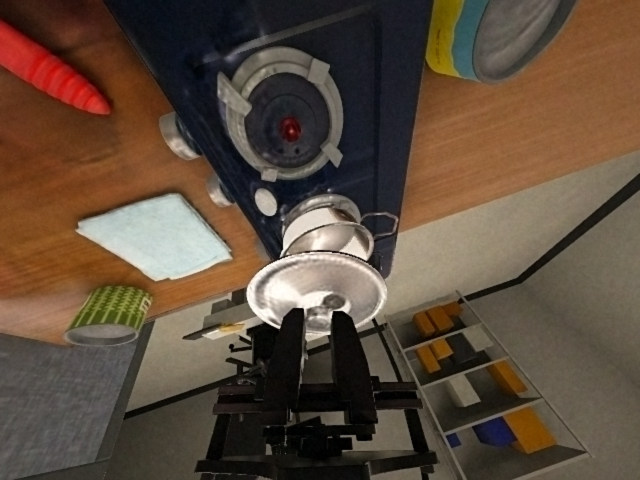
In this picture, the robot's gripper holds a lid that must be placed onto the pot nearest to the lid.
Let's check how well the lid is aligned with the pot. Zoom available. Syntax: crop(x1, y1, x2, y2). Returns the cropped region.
crop(140, 80, 450, 390)
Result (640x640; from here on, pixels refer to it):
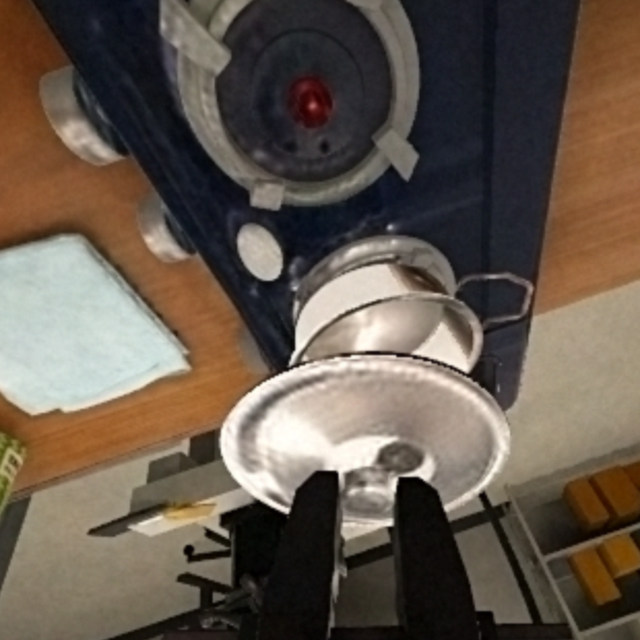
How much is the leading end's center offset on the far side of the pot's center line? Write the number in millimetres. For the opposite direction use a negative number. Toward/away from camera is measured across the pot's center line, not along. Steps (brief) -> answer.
Leading end at [367, 455], pot at [387, 372]
Gap along the axis ≈ 45.7 mm
Pushed straight on, it lands at [341, 354]
Its miss has a component of 30.6 px to the near side
Scale that way ≈ 1.39 px/mm
Offset = 30.6 / 1.39 = 22.0 mm
Answer: -22.0
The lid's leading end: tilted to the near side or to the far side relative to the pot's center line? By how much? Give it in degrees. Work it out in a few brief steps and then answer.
Leading end at [367, 455]
10 mm back along its center line: [368, 482]
If it were straight, that would be at [375, 483]
The difference has a component of 2.2 px to the near side
At about 1.22 px/mm, that's 2.2 / 1.22 = 1.8 mm
Its rear end leans asin(1.8 / 10) = 10° that way, so its leading end points to the far side
Answer: far side, 10°
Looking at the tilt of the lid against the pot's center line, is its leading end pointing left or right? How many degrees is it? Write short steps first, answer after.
Leading end at [367, 455]
10 mm back along its center line: [368, 482]
If it were straight, that would be at [375, 483]
The difference has a component of 6.3 px left
At about 3.13 px/mm, that's 6.3 / 3.13 = 2.0 mm
Its rear end leans asin(2.0 / 10) = 12° that way, so its leading end points right
Answer: right, 12°
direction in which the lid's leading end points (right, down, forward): [-0.02, -0.62, 0.78]
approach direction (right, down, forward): [-0.25, -0.71, 0.66]
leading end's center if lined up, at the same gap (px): [420, 465]
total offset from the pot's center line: 27.9 mm
